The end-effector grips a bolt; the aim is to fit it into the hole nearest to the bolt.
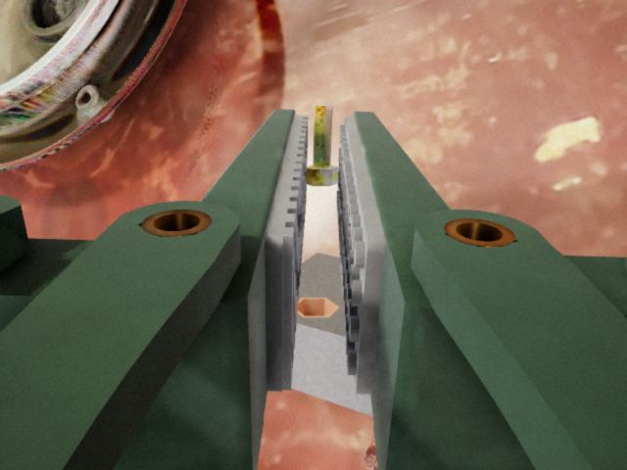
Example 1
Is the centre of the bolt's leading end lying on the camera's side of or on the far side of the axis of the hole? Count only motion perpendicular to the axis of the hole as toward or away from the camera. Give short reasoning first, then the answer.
Leading end at [321, 183], hole at [314, 307]
Gap along the axis ≈ 30.7 mm
Pushed straight in, it lands at [322, 301]
Its miss has a component of 5.9 px away from the camera
Scale that way ≈ 1.9 px/mm
Offset = 5.9 / 1.9 = 3.1 mm
Answer: far side

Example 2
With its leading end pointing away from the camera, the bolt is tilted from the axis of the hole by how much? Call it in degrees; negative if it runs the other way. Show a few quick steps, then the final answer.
Leading end at [321, 183]
10 mm back along its center line: [320, 139]
If it were straight, that would be at [320, 140]
The difference has a component of 0.7 px away from the camera
At about 0.8 px/mm, that's 0.7 / 0.8 = 0.9 mm
Its back end leans asin(0.9 / 10) = 5° that way, so its leading end points towards the camera
Answer: -5

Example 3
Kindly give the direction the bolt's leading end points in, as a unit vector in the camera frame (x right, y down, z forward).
[0.02, 0.96, 0.27]

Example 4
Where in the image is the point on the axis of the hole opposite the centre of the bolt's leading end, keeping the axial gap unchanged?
[313, 187]
